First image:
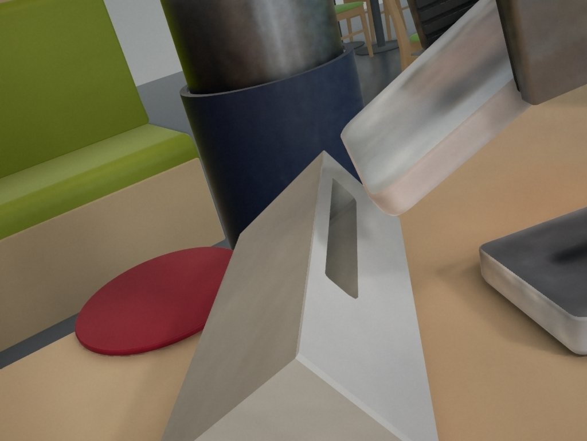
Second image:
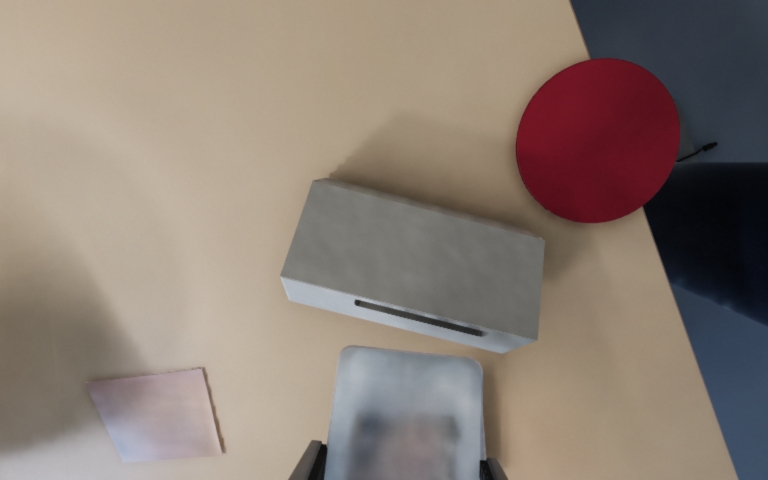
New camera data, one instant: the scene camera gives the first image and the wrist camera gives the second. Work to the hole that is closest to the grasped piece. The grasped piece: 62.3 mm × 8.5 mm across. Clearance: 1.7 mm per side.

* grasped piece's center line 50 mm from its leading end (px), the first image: (502, 43)
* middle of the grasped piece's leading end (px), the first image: (360, 171)
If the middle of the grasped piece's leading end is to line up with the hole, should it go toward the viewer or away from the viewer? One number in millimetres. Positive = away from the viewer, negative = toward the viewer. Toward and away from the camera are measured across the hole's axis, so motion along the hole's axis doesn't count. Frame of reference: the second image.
11
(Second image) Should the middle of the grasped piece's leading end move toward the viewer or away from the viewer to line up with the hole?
away
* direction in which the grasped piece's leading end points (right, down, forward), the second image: [0.10, -0.94, 0.33]
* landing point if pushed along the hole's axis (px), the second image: (418, 312)
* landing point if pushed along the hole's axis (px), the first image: (316, 212)
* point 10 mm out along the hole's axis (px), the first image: (366, 209)
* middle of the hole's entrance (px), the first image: (343, 230)
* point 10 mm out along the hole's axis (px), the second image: (416, 339)
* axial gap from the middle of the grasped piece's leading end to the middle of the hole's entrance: 18 mm
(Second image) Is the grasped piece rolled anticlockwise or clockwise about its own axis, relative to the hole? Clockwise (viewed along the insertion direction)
anticlockwise
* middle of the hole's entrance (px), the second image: (420, 318)
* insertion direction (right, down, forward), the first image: [-0.66, 0.64, 0.39]
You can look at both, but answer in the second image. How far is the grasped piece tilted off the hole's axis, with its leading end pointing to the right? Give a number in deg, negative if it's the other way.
-7
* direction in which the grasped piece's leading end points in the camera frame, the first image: [-0.72, 0.65, 0.25]
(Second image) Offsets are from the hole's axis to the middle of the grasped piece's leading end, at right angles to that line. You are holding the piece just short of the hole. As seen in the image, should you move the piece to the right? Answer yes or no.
Yes
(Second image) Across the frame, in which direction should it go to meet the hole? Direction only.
right
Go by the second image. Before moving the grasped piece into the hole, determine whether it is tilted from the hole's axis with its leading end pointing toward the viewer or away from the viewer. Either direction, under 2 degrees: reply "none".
toward
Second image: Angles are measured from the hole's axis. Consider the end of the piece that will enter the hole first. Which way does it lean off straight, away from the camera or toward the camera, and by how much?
Toward the camera, 5°
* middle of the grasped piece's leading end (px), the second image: (410, 351)
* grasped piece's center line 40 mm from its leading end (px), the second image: (403, 452)
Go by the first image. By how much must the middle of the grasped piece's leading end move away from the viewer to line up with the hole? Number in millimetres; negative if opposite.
6
